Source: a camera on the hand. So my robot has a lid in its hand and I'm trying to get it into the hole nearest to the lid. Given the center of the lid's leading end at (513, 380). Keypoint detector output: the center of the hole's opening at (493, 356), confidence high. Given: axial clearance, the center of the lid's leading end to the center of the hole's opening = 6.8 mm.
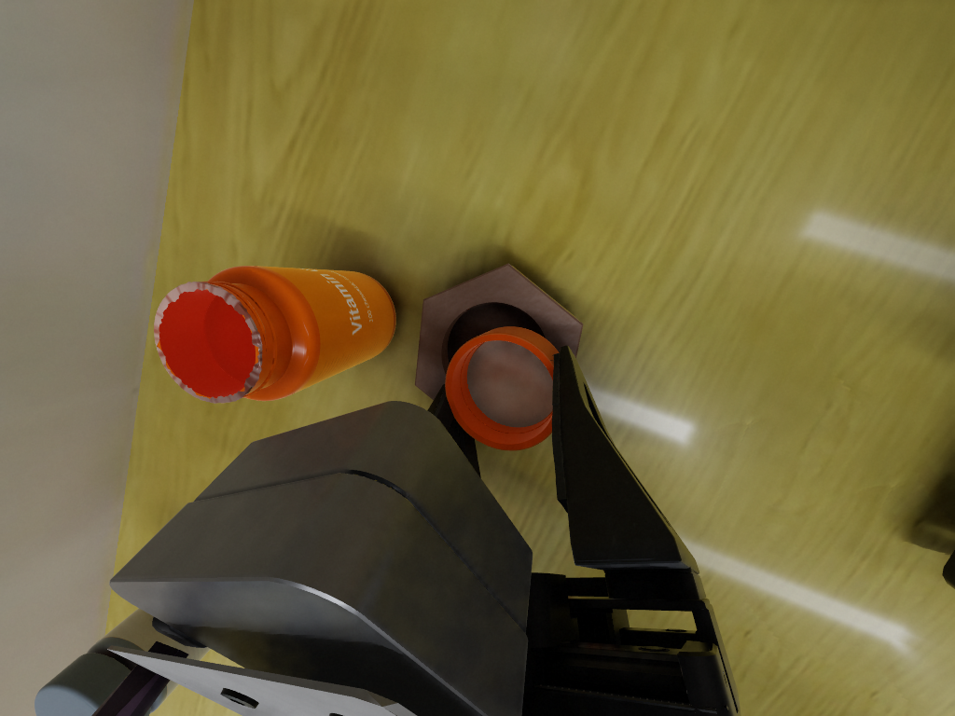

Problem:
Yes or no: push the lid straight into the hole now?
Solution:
No. Swing the lid's rear end 12 deg right and 2 deg toward the top of the picture, pivoting on its leading end. Shift the lid 9.8 mm left and 9.1 mm toward the top of the picture. Then slide it straight in.
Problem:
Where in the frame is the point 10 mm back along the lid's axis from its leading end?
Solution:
(506, 387)
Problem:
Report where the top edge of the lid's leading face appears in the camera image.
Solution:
(513, 326)
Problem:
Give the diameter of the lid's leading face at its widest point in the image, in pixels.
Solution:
111
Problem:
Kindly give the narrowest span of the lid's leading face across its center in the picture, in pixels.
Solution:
101
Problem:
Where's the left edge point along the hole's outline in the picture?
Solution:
(441, 355)
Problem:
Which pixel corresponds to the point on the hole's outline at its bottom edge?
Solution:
(493, 408)
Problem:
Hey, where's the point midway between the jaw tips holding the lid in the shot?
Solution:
(505, 374)
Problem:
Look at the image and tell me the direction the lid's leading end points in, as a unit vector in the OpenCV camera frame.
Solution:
[0.37, -0.24, 0.90]
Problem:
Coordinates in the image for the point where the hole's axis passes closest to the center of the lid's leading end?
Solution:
(491, 360)
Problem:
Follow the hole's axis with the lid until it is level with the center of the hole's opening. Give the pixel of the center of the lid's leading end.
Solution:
(514, 376)
